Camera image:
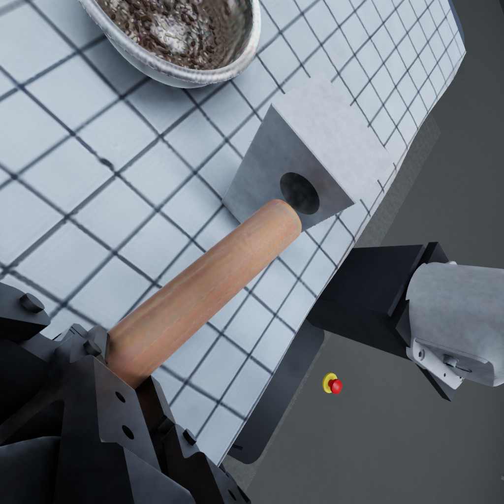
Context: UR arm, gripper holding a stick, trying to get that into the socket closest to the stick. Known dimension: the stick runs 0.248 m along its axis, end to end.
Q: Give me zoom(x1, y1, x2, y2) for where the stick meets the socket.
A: zoom(110, 130, 310, 330)
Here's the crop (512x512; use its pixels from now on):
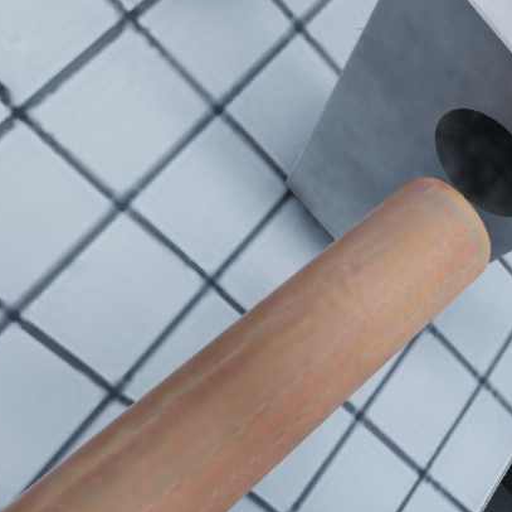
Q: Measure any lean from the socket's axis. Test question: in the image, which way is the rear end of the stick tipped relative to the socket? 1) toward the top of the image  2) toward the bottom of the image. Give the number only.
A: 1
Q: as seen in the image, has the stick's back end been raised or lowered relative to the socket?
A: it's been raised.
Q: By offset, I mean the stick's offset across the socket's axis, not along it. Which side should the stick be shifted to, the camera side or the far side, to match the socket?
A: The camera side, 2.4 mm.
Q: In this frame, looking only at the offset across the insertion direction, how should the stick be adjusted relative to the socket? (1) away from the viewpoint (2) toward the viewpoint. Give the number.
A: 2
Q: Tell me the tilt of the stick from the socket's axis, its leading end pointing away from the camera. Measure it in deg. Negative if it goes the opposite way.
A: -2
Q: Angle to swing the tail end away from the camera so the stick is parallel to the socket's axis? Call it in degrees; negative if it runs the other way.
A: -2
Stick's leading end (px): [452, 220]
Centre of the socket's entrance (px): [483, 165]
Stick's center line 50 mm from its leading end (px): [294, 358]
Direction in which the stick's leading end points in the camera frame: [0.71, -0.62, 0.34]
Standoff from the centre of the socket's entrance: 15.3 mm
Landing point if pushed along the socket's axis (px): [491, 183]
